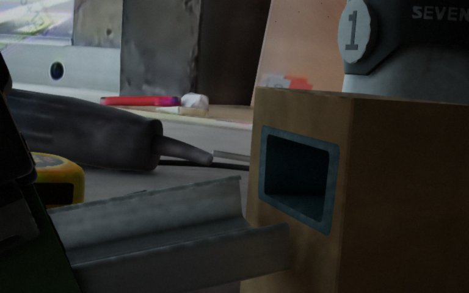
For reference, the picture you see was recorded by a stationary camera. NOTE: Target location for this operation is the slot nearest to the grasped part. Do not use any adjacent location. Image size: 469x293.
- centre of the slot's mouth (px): (292,174)
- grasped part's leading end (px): (262,219)
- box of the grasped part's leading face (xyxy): [238, 173, 291, 274]
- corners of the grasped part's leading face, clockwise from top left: (238,173), (289,225), (291,274), (241,215)
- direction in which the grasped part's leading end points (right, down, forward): [0.95, -0.16, 0.28]
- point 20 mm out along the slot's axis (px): (233,172)
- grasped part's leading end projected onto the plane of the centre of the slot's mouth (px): (277,220)
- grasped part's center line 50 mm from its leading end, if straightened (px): (113,217)
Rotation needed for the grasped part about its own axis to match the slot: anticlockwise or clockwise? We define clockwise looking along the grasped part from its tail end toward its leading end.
anticlockwise
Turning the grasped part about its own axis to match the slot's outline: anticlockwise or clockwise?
anticlockwise
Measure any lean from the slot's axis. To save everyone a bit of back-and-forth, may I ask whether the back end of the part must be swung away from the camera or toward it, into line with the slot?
Toward
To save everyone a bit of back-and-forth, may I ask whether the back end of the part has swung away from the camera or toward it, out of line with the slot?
Away
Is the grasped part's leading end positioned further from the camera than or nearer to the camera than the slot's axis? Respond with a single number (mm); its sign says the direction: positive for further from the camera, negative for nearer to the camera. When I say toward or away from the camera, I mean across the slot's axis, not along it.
13.0
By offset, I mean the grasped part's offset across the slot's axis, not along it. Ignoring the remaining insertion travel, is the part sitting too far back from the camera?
Yes.
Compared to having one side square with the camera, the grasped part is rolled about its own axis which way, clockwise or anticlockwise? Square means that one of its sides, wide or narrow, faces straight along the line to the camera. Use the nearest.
clockwise
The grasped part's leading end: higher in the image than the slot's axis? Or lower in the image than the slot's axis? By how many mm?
lower, 15.0 mm
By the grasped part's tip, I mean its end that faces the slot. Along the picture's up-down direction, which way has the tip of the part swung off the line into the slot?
Upward
